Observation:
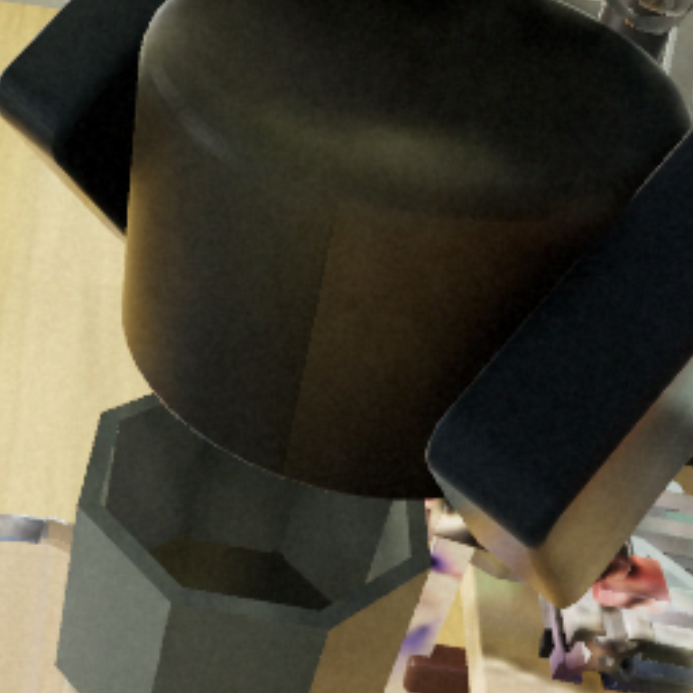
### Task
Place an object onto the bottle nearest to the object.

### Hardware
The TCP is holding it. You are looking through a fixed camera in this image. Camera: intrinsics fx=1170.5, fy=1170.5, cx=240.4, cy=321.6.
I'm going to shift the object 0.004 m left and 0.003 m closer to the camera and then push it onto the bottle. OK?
No. Tilt the object's upper end 5.2 degrees farther from the camera, pivoting on its leading end. Then make that move, and push it straight on.

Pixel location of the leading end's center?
(357, 331)

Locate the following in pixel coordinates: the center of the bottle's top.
(257, 484)

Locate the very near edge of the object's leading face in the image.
(318, 500)

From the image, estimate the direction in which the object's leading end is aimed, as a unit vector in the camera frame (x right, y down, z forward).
[-0.13, 0.77, 0.63]

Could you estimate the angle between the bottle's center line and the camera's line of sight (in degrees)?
48.5 degrees

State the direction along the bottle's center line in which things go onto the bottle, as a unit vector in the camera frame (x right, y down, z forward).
[-0.18, 0.81, 0.56]

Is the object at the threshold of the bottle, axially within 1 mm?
no

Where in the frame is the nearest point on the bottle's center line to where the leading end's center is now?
(293, 342)

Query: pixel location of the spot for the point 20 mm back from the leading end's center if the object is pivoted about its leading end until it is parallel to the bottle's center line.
(441, 43)

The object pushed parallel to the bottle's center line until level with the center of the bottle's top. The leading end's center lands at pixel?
(317, 470)
